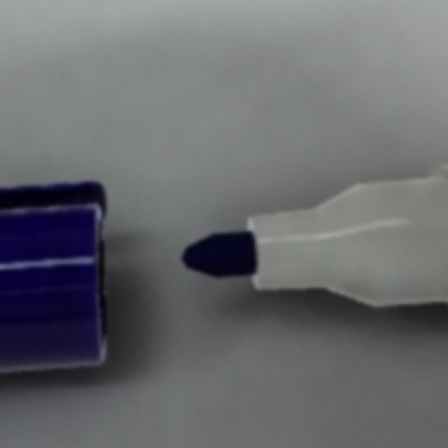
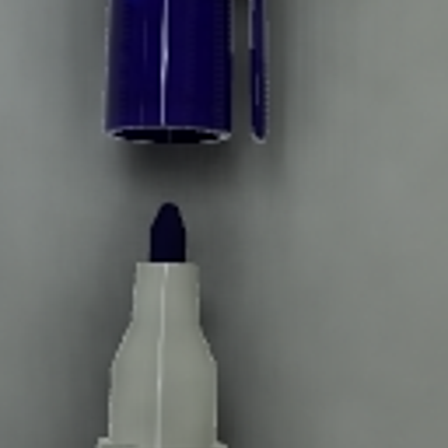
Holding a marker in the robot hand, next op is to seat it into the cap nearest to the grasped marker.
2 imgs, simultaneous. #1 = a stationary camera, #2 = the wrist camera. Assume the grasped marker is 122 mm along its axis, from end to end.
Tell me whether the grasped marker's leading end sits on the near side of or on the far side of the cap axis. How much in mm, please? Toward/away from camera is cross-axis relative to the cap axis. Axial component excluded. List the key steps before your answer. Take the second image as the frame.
The second image: leading end at (168, 201), cap at (167, 135)
The first image: leading end at (181, 258), cap at (101, 281)
Let g be the gap along the axis, d the offset away from the second image's camera, and s the offset to the right in the second image
s ≈ 0.5 mm
In the second image it looks 7.9 mm out along the axis: 0.99 g + 0.13 d = 7.9
In the first image it looks -1.7 mm across the axis (down is positive): 0.63 d - 0.78 s = -1.7
Solving: g = 8.3 mm, d = -2.1 mm
Answer: Near side, 2.1 mm

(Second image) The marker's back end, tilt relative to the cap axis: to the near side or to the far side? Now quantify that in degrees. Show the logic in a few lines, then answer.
If it were straight, the marker would be seen about 85° from end-on
It's seen about 84° from end-on
Its back end leans 85 - 84 = 1° to the near side, so its leading end points to the far side
Answer: Near side, 1°

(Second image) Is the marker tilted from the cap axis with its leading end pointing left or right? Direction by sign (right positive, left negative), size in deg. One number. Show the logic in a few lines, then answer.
Leading end at (168, 201)
20 mm back along its center line: (163, 369)
If it were straight, that would be at (164, 369)
The difference has a component of 0.6 px left
At about 8.45 px/mm, that's 0.6 / 8.45 = 0.1 mm
Its back end leans asin(0.1 / 20) = 0° that way
Answer: 0

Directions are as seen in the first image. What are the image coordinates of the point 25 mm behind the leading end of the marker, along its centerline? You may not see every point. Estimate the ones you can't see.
(416, 239)

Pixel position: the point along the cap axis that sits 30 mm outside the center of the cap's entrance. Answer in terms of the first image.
(383, 261)

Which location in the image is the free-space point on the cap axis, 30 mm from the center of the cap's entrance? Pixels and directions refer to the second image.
(160, 382)

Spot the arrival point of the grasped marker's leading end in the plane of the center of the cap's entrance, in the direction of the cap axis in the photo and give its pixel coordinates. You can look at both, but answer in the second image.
(170, 133)

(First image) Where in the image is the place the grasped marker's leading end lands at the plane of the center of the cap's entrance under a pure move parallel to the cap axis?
(100, 263)
